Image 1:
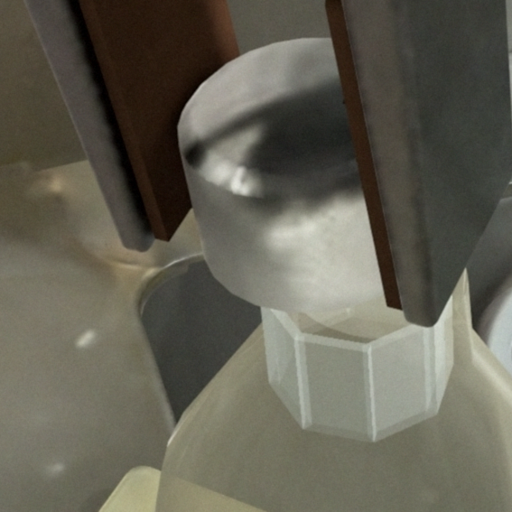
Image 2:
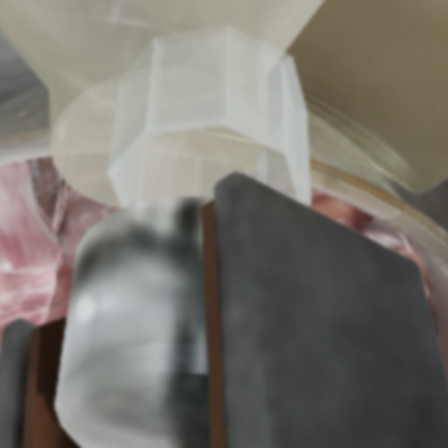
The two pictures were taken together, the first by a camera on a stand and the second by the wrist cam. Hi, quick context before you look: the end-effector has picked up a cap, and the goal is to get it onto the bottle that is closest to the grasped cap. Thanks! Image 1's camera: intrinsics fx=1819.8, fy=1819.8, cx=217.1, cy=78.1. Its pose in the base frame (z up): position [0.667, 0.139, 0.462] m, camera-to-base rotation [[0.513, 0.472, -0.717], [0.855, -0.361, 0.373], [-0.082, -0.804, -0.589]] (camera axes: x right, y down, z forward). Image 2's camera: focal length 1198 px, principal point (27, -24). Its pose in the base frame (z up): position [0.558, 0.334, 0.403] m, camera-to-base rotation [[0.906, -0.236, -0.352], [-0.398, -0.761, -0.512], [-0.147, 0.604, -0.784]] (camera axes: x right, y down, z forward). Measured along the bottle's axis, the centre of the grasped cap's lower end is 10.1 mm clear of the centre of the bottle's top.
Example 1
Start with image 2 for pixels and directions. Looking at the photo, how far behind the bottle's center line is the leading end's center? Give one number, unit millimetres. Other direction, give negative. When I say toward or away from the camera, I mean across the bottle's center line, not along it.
4.1

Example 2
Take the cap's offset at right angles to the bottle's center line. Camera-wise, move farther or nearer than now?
Nearer

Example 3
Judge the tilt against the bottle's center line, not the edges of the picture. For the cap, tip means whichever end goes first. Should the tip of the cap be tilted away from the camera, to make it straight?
Yes

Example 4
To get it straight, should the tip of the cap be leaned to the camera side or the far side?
Lean it 4° to the far side.

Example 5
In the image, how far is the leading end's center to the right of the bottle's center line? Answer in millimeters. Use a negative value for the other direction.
-0.5
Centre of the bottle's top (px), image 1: (356, 283)
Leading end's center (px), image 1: (319, 227)
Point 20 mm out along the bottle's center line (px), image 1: (349, 162)
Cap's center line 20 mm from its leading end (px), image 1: (298, 102)
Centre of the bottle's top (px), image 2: (209, 188)
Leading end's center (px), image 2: (201, 276)
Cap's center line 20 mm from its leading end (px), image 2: (194, 438)
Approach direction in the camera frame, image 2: [0.15, -0.60, 0.78]
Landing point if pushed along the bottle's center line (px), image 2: (204, 211)
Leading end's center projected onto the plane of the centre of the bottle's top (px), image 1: (323, 287)

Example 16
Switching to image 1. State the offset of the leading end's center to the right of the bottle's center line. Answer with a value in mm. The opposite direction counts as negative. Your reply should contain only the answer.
-4.1

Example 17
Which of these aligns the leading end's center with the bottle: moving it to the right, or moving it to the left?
Right
